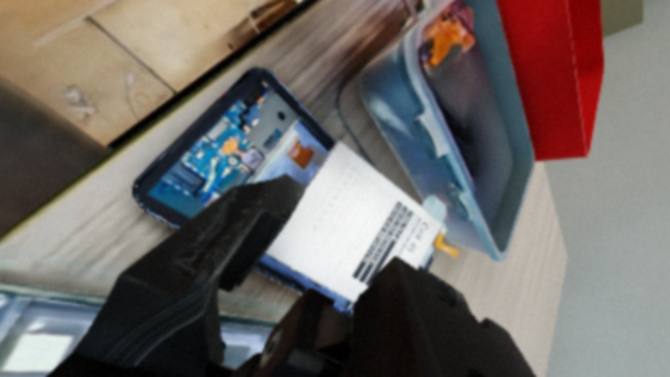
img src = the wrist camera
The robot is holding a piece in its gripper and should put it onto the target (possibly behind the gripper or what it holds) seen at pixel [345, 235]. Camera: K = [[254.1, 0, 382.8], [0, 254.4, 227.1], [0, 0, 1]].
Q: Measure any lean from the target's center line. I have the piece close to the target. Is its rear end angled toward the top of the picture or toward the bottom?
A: Bottom
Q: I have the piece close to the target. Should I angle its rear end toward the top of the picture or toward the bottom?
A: Top
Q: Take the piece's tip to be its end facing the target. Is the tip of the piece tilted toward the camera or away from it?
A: away
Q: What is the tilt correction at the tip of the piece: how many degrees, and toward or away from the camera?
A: 21° toward the camera
